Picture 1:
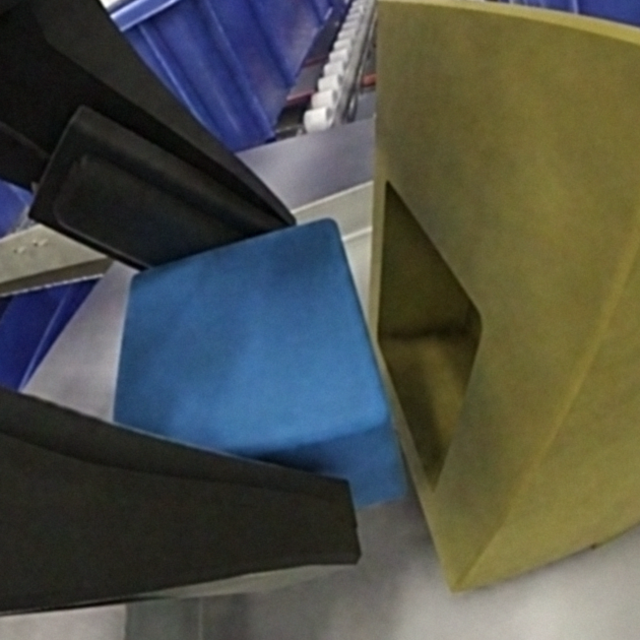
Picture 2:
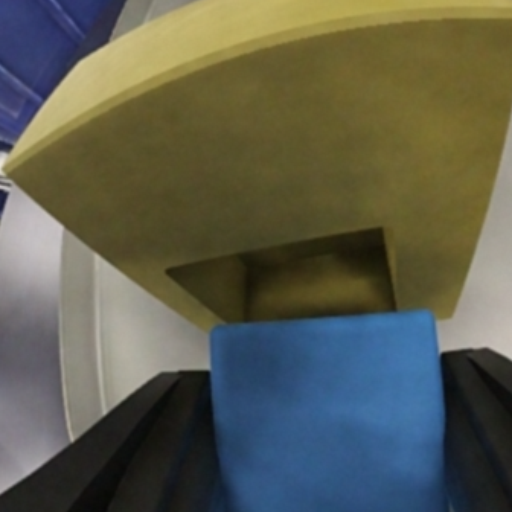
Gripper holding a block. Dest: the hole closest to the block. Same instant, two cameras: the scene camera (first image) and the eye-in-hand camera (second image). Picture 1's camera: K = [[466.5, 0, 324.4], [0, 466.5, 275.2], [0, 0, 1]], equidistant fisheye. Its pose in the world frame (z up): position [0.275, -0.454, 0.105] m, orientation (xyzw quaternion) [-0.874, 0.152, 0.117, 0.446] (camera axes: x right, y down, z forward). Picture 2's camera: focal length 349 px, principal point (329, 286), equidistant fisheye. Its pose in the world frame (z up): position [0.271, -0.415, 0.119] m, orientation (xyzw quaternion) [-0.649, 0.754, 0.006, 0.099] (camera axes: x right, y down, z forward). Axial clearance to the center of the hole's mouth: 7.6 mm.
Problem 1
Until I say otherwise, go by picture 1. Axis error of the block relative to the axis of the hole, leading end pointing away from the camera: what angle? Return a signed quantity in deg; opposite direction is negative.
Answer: -11
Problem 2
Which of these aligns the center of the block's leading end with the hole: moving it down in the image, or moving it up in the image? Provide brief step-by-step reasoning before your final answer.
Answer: Leading end at (375, 362), hole at (412, 333)
Gap along the axis ≈ 7.6 mm
Pushed straight in, it lands at (419, 356)
Its miss has a component of 23.4 px down in the image
Scale that way ≈ 5.85 px/mm
Offset = 23.4 / 5.85 = 4.0 mm
So: up
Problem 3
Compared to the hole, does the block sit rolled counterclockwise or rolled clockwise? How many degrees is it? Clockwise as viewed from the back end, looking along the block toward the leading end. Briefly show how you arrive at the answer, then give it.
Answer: Across its leading end, its midline runs from (352, 281) to (403, 466)
Matched to the hole, that would run from (355, 295) to (401, 456)
So it's rolled about 11° clockwise
So: clockwise, 11°
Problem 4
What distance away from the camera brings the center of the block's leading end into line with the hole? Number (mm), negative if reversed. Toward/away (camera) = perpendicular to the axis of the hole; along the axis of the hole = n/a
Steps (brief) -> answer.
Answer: Picture 1: leading end at (375, 362), hole at (412, 333)
Picture 2: leading end at (322, 329), hole at (297, 297)
Let g be the gap along the axis, d the offset away from picture 1's camera, and s the offset downward in picture 1
s ≈ 4.0 mm
In picture 1 it looks 6.6 mm out along the axis: 0.96 g + 0.29 d - 0.01 s = 6.6
In picture 2 it looks 4.6 mm across the axis (right is positive): -0.51 d + 0.86 s = 4.6
Solving: g = 7.6 mm, d = -2.3 mm
So: 2.3
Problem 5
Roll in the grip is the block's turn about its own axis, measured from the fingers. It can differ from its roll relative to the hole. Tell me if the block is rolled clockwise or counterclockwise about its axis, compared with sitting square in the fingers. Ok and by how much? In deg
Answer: clockwise, 1°
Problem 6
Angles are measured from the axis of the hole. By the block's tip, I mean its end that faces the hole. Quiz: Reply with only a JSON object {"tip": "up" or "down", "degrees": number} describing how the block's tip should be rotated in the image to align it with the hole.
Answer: {"tip": "down", "degrees": 7}
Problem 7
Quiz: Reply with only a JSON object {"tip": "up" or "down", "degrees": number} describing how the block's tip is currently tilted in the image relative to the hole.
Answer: {"tip": "up", "degrees": 7}
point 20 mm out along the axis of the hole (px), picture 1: (296, 348)
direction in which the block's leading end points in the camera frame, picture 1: [0.96, -0.26, -0.04]
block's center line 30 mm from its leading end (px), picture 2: (333, 472)
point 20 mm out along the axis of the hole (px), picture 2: (302, 390)
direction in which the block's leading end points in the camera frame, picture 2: [-0.08, -0.97, 0.24]
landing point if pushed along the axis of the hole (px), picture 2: (319, 296)
